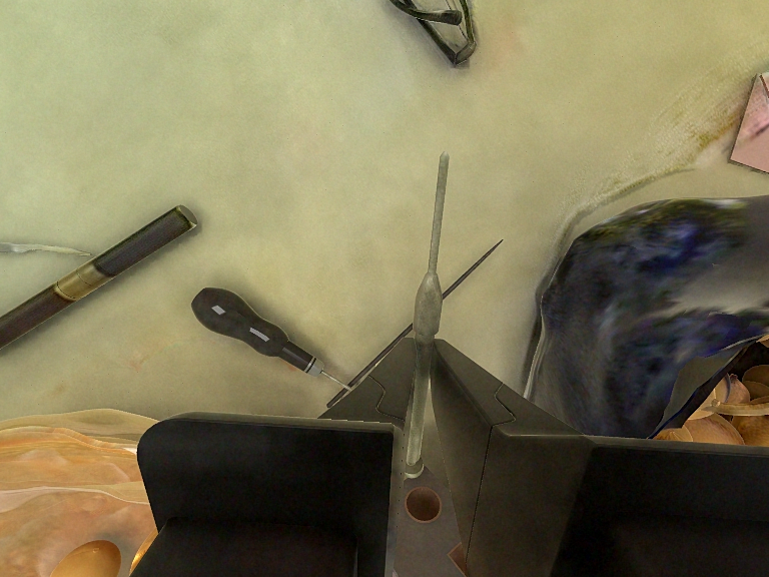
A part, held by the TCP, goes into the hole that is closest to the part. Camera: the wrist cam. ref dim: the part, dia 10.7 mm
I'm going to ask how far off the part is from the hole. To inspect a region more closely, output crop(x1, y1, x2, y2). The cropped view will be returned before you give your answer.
crop(330, 360, 540, 570)
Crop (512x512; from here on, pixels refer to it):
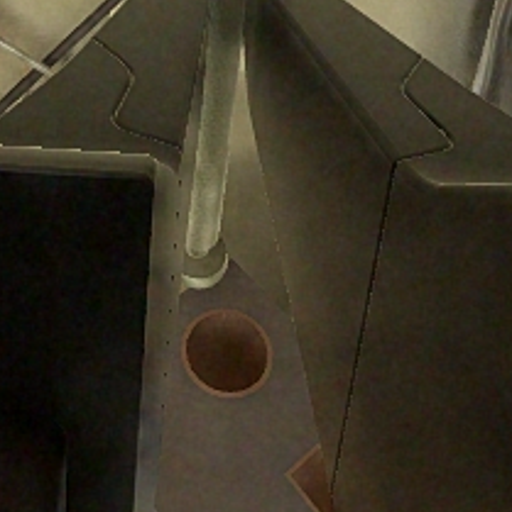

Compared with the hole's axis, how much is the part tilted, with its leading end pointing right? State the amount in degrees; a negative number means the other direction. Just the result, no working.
-5

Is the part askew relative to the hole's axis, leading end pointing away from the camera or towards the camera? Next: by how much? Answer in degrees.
away, 7°

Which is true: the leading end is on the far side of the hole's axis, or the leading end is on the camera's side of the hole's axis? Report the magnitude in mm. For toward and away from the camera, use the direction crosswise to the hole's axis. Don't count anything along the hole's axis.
far side, 2.1 mm

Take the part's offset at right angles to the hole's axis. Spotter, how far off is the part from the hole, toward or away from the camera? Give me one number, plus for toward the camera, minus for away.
-2.1 mm
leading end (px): (194, 264)
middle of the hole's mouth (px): (226, 350)
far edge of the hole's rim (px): (225, 313)
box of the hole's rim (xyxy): [185, 313, 267, 392]
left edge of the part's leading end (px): (165, 261)
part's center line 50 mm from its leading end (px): (219, 42)
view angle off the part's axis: 34°
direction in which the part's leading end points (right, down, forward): [-0.03, 0.90, 0.44]
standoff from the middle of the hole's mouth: 17.3 mm
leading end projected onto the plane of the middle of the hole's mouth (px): (195, 337)
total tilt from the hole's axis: 9°
